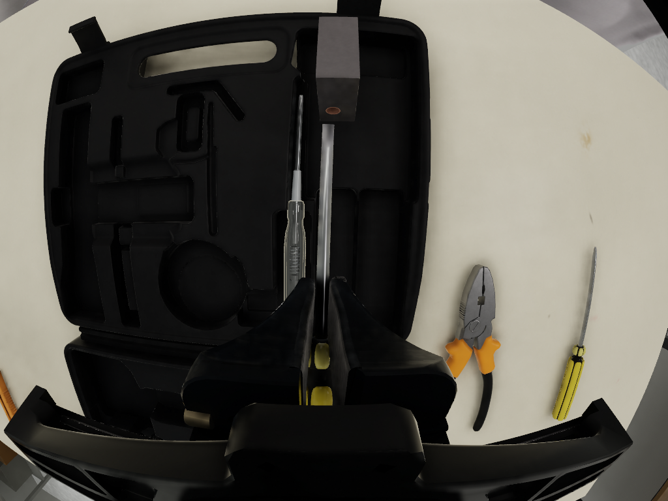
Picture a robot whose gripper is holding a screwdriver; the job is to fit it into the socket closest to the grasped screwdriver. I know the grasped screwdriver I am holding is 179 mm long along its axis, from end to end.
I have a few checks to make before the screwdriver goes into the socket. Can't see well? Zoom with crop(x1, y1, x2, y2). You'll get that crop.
crop(270, 80, 380, 190)
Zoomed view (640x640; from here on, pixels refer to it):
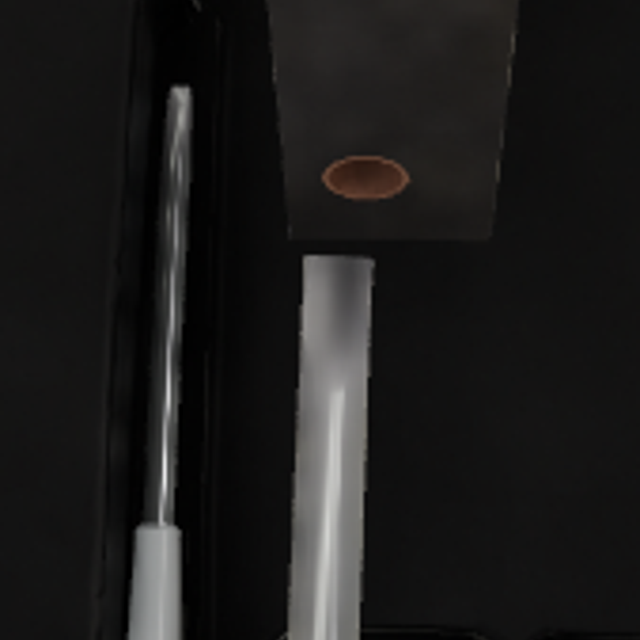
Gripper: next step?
Swing the screwdriver's rear end 3° to the near side, pivoting on its leading end. Move the screwdriver 2 mm right. Then guide it straight in.
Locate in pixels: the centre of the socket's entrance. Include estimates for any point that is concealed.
(365, 178)
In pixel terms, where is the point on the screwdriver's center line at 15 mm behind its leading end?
(330, 445)
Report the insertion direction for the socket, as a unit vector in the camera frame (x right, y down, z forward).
[0.01, -1.00, 0.09]
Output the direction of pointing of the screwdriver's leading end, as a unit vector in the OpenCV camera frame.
[0.03, -1.00, 0.04]
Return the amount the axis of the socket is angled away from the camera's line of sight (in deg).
59
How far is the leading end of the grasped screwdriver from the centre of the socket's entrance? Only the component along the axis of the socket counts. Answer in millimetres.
7 mm
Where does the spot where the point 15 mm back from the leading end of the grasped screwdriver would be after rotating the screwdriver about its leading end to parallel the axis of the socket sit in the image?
(334, 441)
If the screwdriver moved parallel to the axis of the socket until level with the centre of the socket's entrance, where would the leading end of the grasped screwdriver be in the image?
(340, 178)
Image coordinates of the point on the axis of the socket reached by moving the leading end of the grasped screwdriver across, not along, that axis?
(364, 259)
